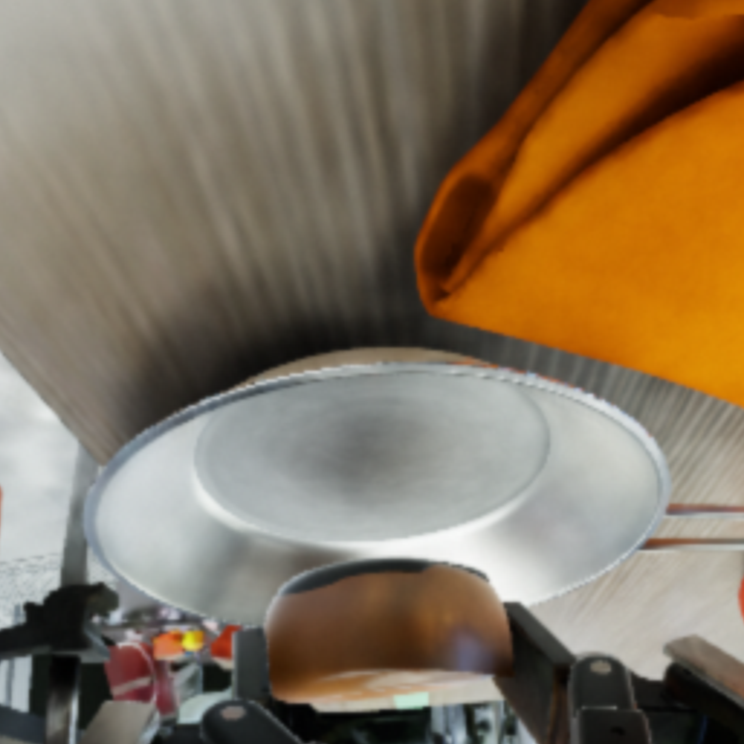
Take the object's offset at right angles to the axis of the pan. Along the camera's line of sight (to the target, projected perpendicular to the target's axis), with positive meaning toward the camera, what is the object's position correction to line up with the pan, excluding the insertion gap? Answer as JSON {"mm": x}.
{"mm": 10}
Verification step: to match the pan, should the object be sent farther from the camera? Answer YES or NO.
NO
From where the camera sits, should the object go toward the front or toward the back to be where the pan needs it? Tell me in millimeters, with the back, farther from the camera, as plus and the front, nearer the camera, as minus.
-10 mm
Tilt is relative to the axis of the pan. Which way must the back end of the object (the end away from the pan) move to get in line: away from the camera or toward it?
Toward it
